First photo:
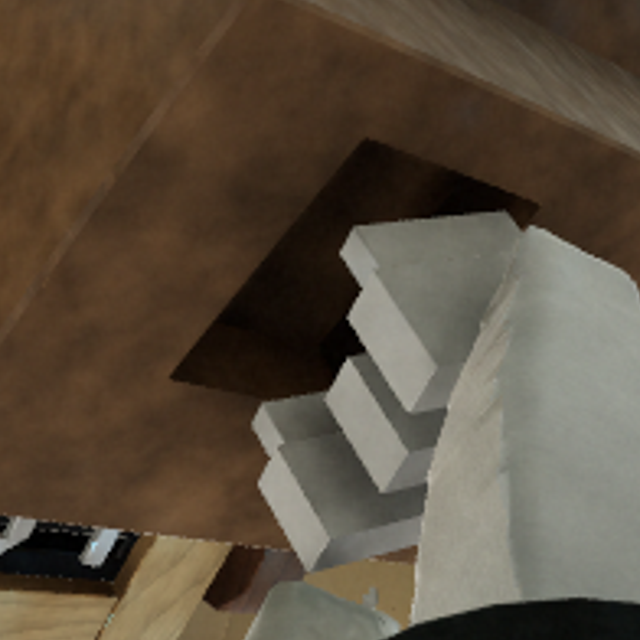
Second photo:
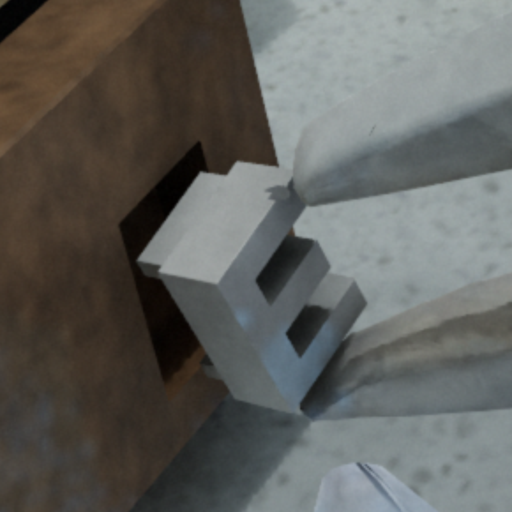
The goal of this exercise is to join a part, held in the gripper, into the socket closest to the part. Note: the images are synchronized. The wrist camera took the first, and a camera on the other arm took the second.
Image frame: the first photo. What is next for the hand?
Tilt the part's back end 5° left and 7° to the near side, pivoting on its leading end. Turn it 17° clockwise, as seen from its back end. Then guide it straight in.
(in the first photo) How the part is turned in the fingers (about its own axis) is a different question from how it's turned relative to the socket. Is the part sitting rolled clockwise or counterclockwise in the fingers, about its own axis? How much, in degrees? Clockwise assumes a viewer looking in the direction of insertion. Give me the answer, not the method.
Counterclockwise, 9°
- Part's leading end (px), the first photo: [374, 319]
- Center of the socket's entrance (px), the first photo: [356, 291]
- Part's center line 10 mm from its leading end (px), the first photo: [426, 398]
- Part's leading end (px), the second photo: [203, 275]
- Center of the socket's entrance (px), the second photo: [184, 271]
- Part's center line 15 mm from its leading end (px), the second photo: [284, 292]
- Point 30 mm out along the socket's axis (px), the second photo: [366, 285]
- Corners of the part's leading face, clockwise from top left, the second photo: [199, 170], [267, 290], [206, 377], [134, 260]
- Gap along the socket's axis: 3.6 mm
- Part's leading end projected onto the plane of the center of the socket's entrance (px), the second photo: [182, 274]
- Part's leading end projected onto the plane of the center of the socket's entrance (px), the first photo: [361, 292]
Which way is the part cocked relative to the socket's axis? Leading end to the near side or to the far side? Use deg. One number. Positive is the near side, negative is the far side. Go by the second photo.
-7
